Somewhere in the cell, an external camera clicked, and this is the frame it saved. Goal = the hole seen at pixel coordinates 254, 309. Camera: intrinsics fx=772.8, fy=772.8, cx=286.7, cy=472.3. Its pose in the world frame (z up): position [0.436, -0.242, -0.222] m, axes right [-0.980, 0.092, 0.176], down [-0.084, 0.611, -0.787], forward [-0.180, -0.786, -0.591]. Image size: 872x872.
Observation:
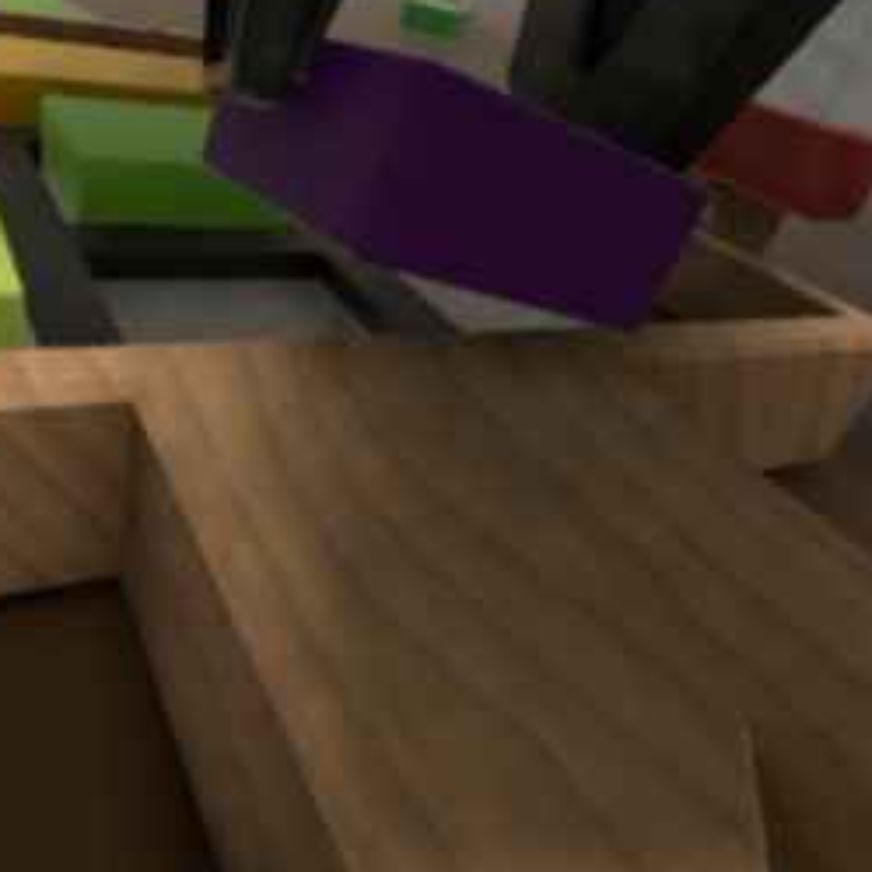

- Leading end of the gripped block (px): (407, 246)
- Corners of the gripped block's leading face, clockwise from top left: (195, 163), (437, 237), (640, 338), (354, 263)
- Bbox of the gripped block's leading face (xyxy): [195, 163, 640, 338]
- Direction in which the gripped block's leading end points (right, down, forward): [-0.32, 0.86, 0.40]
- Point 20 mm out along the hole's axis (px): (289, 100)
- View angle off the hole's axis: 65.0°
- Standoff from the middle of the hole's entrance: 14 mm
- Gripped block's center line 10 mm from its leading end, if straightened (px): (444, 114)
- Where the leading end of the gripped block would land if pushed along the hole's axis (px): (367, 390)

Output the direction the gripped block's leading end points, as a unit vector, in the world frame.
[0.17, 0.18, -0.97]

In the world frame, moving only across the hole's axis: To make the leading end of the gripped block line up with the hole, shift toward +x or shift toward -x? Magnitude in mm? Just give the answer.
+x, 10 mm

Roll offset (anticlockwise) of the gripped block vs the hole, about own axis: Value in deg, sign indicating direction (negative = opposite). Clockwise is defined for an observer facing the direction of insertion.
0.3

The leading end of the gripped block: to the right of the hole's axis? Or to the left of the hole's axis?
Right

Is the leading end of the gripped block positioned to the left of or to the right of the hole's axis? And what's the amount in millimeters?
Right, 12 mm

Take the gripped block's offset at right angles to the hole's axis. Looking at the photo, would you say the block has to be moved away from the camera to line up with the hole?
Yes

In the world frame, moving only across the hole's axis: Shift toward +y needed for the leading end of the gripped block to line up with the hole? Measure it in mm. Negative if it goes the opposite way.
-14

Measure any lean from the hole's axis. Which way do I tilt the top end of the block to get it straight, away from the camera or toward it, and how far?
Toward the camera, 12.2 degrees

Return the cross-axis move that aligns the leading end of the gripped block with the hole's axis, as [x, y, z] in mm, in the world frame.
[9.5, -13.8, 0.0]

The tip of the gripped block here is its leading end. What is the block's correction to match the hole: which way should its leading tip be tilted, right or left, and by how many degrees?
Right, 7.4 degrees
